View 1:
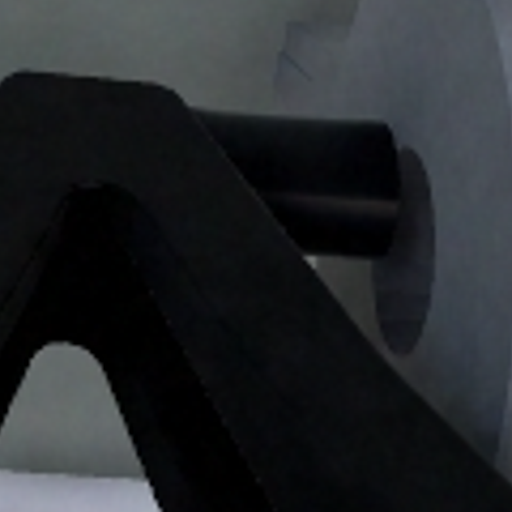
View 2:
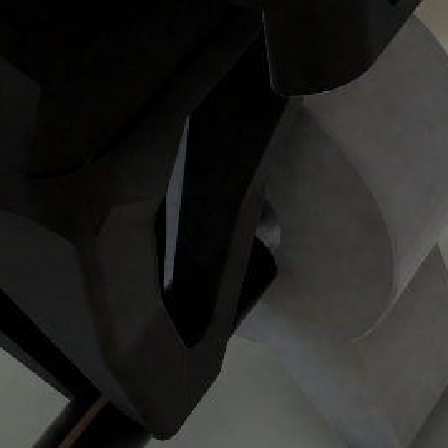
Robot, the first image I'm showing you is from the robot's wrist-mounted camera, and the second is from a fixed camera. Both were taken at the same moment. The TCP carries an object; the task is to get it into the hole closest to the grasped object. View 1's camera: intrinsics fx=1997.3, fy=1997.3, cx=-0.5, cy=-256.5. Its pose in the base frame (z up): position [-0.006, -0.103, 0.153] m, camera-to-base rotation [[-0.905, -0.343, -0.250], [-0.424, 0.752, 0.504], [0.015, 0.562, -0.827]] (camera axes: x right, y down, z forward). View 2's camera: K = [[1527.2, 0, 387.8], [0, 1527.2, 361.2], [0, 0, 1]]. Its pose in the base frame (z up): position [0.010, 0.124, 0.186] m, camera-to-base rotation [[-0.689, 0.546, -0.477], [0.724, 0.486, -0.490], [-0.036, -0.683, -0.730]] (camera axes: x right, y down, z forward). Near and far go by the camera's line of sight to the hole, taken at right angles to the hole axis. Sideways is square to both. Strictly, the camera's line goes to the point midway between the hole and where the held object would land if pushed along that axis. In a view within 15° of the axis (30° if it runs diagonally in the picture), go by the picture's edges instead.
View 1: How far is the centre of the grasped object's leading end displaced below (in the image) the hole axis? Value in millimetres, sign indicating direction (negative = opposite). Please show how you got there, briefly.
Leading end at [378, 189], hole at [402, 250]
Gap along the axis ≈ 0.3 mm
Pushed straight in, it lands at [381, 190]
Its miss has a component of 59.1 px toward the top of the picture
Scale that way ≈ 12.68 px/mm
Offset = 59.1 / 12.68 = 4.7 mm
Final answer: -4.7

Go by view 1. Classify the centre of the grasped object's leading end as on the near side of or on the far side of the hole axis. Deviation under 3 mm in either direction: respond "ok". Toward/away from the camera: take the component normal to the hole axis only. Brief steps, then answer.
View 1: leading end at [378, 189], hole at [402, 250]
View 2: leading end at [242, 257], hole at [229, 213]
Let g be the gap along the axis, d the offset away from view 1's camera, and s the offset downward in view 1
s ≈ -4.7 mm
In view 1 it looks 2.1 mm out along the axis: 0.95 g + 0.3 d = 2.1
In view 2 it looks 5.3 mm across the axis (right is positive): 0.99 d + 0.16 s = 5.3
Solving: g = 0.3 mm, d = 6.1 mm
Final answer: Far side
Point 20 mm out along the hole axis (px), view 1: [153, 230]
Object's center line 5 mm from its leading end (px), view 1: [319, 185]
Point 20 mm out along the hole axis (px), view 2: [153, 305]
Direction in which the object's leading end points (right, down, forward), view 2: [0.44, -0.66, 0.61]
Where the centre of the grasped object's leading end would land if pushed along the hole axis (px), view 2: [243, 255]

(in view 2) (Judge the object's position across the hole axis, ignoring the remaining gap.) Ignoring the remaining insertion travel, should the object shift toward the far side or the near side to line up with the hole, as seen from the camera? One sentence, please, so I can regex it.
It should shift toward the near side.

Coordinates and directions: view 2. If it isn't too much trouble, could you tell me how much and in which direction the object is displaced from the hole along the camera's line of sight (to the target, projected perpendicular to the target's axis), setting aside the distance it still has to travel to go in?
5.7 mm away from the camera
